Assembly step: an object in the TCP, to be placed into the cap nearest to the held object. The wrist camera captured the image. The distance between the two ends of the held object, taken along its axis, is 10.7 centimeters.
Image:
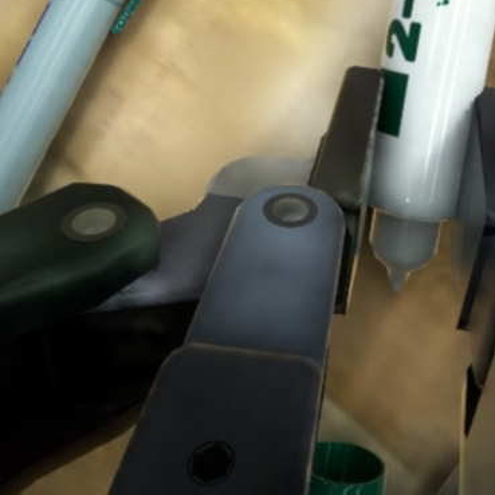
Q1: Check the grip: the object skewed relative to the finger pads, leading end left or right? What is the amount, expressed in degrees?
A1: 1° left

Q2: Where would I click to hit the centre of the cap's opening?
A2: (342, 462)

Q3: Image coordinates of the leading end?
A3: (395, 290)

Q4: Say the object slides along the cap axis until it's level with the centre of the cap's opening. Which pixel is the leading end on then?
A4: (365, 459)

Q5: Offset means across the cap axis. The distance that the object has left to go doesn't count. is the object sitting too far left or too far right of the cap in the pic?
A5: too far right

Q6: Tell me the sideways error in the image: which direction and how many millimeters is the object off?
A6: Right, 4 mm

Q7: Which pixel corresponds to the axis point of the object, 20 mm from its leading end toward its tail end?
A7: (415, 181)

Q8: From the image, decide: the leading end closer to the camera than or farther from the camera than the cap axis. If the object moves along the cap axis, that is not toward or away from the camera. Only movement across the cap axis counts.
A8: Farther

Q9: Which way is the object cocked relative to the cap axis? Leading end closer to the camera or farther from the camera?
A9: Farther

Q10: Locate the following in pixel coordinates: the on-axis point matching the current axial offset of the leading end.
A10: (372, 289)
